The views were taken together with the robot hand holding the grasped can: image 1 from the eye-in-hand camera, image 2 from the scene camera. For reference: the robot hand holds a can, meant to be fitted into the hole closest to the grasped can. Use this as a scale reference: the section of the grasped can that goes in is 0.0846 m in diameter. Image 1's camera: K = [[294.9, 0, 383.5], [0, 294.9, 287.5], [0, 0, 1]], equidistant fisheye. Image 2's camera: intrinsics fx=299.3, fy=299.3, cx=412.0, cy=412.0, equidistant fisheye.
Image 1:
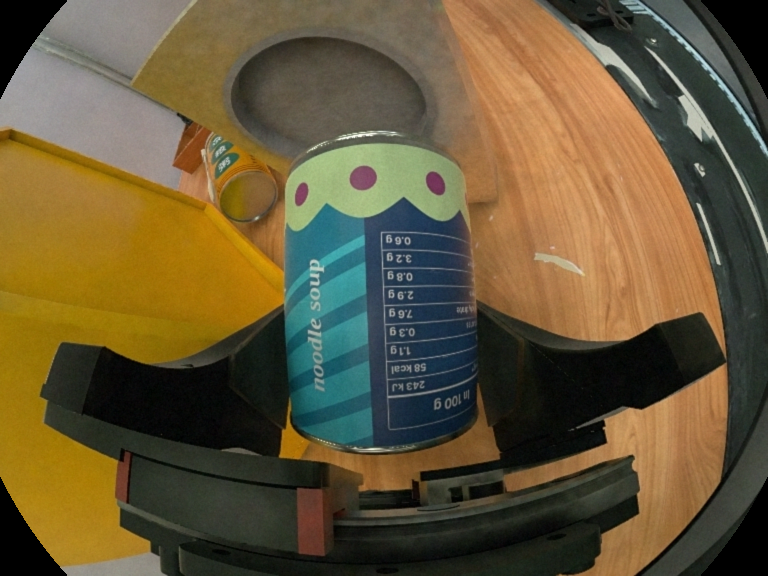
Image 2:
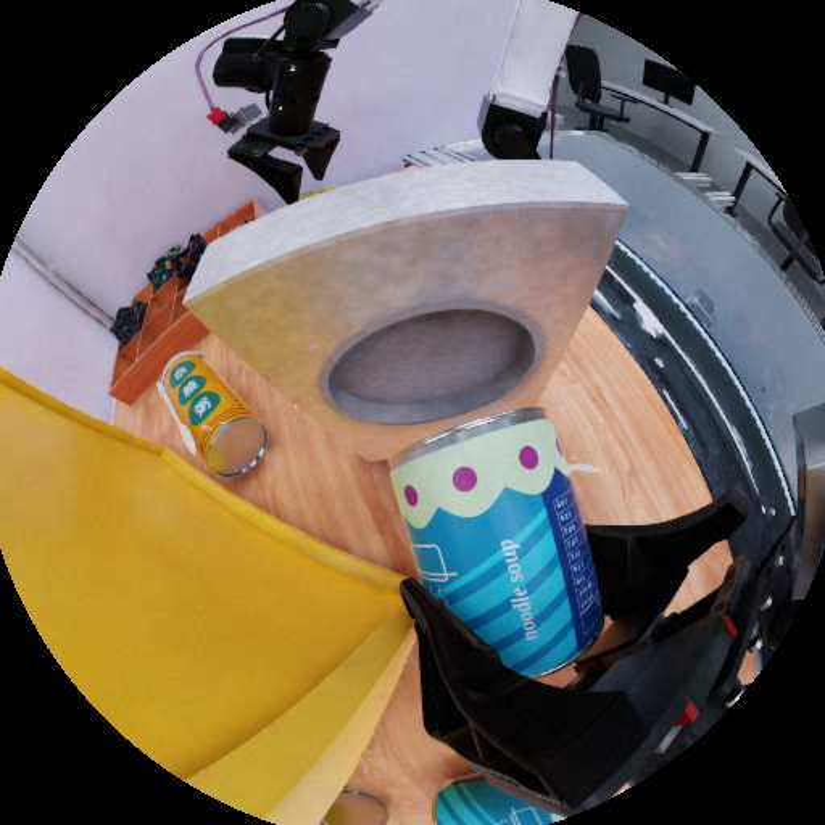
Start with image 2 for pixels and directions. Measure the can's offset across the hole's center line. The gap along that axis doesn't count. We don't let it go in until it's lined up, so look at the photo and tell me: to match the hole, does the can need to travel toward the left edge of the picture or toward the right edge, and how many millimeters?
Toward the left edge, 8.0 mm
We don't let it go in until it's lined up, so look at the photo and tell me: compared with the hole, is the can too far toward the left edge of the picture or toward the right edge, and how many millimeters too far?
Toward the right edge, 8.0 mm
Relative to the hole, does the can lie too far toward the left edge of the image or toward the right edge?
It lies too far toward the right edge.
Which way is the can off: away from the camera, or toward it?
away
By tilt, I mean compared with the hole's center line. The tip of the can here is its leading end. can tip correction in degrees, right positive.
4
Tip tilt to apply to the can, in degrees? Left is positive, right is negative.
-4°
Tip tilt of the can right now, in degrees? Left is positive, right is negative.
+4°
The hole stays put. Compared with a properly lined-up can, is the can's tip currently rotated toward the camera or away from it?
The tip is rotated 7° toward the camera.
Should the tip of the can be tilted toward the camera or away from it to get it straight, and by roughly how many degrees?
Away from the camera, 7°
